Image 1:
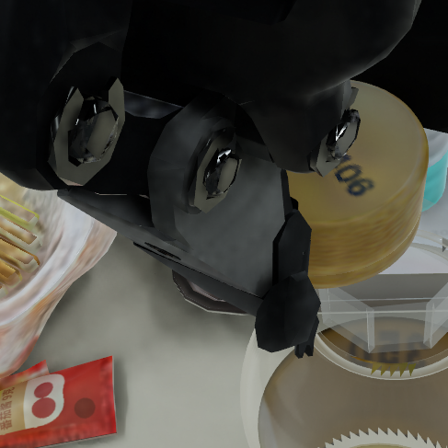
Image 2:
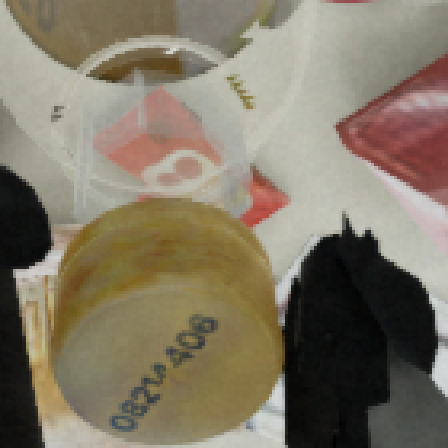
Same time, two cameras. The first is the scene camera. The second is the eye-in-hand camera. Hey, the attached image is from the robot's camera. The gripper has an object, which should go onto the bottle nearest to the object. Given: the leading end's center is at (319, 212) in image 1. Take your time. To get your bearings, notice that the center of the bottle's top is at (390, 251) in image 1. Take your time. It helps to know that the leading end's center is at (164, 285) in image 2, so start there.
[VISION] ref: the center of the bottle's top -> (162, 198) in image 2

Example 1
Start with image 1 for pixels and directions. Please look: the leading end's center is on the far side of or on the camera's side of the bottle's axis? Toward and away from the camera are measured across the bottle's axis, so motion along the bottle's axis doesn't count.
far side

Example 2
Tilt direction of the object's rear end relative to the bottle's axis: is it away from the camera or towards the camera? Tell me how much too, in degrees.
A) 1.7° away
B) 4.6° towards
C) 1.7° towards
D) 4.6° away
C

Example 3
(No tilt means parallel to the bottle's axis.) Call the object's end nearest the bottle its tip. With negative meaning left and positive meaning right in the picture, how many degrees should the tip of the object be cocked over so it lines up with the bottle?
3.0°

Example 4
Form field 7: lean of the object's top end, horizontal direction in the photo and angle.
Right, 3.0°
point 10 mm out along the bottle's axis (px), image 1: (391, 215)
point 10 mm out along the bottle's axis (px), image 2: (164, 248)
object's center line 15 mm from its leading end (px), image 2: (168, 362)
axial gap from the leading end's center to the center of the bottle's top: 4 mm
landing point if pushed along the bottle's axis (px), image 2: (163, 265)
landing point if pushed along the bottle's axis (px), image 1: (321, 226)
